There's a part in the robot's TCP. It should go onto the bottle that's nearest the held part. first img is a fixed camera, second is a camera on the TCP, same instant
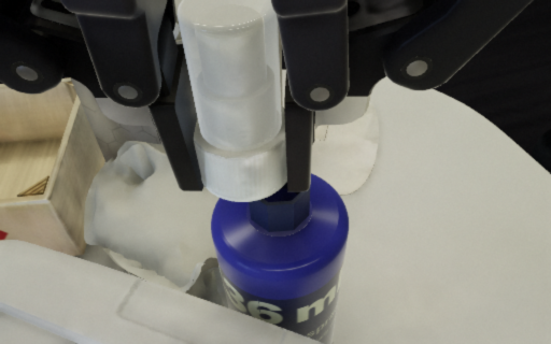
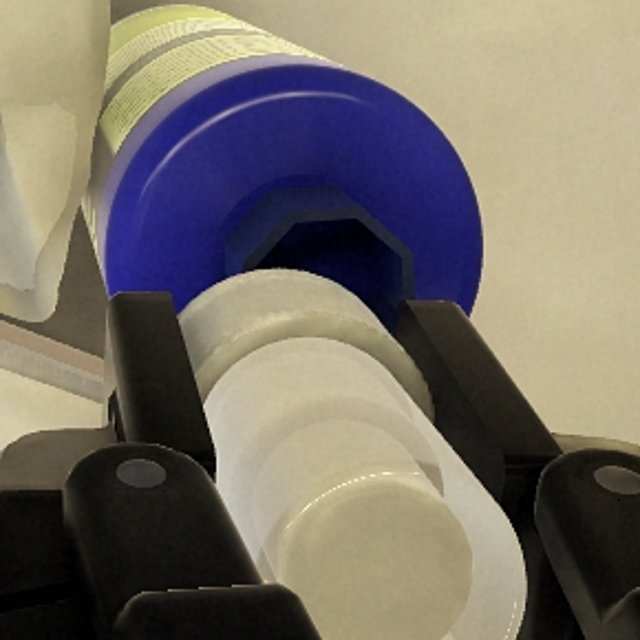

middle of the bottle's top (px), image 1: (278, 180)

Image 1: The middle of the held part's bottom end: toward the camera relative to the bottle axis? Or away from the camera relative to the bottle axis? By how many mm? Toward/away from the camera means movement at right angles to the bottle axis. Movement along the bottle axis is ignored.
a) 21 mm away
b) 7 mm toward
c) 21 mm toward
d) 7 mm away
b
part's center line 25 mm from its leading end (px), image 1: (238, 99)
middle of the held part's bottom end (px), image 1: (245, 166)
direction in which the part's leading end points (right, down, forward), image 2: [-0.05, -0.13, 0.99]
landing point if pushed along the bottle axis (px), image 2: (251, 353)
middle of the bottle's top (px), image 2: (329, 293)
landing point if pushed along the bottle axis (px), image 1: (249, 198)
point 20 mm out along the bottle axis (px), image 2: (371, 339)

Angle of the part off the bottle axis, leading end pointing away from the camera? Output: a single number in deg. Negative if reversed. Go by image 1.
0.4

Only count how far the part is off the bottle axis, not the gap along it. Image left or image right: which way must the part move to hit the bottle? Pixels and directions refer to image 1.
Image right

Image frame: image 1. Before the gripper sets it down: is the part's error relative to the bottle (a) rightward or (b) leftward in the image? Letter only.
b
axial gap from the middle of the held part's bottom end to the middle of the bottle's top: 15 mm
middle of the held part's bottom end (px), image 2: (273, 390)
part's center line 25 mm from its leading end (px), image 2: (321, 474)
